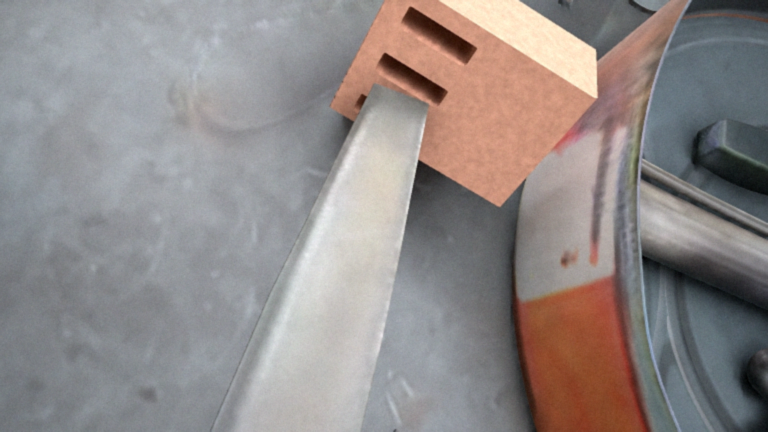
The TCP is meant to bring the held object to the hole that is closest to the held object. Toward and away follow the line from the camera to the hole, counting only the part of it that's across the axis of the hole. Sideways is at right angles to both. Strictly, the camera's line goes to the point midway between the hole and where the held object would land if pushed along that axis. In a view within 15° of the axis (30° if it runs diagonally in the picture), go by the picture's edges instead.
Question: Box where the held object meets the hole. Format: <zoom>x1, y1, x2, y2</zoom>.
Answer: <zoom>260, 0, 510, 250</zoom>
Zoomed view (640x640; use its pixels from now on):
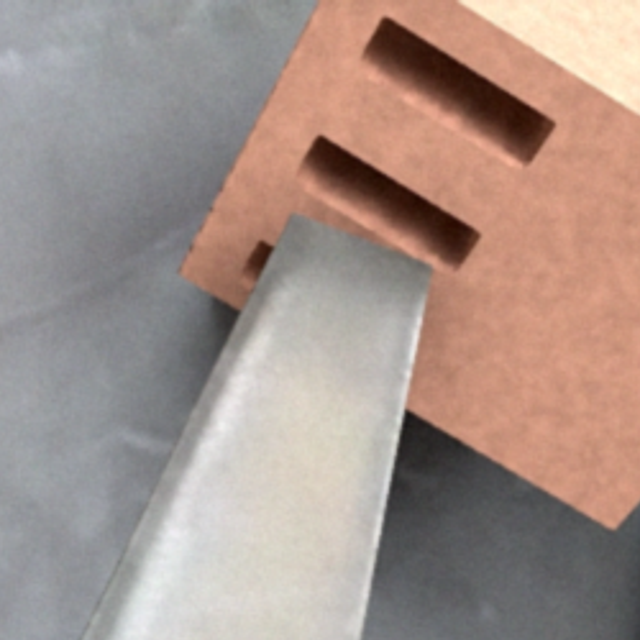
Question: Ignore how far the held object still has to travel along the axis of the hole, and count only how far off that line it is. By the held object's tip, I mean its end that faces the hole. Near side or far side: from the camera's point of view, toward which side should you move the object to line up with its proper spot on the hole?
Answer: Near side
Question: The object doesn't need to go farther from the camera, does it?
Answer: No, it doesn't.
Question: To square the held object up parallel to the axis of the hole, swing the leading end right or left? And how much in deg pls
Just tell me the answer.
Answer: 4.1 degrees right
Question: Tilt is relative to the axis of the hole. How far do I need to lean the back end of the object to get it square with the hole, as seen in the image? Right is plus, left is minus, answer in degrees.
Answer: -4.1°
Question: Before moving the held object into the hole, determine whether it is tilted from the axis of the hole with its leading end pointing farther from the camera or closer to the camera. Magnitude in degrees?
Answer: 1.4 degrees closer
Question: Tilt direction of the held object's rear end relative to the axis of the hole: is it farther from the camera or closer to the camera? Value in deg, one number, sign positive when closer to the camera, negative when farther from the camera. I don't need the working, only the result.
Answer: -1.4
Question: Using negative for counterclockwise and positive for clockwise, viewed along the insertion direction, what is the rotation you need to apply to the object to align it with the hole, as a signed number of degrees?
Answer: +9.5°
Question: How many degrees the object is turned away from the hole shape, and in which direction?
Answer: 9.5° counterclockwise
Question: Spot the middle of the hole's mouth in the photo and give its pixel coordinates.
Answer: x=386, y=207
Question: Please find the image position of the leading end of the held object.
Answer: x=357, y=252
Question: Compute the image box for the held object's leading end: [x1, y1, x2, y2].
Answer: [281, 211, 434, 292]
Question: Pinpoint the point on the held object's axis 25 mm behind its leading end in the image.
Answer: x=313, y=383
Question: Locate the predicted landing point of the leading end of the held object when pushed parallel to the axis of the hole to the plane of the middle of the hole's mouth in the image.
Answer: x=371, y=224
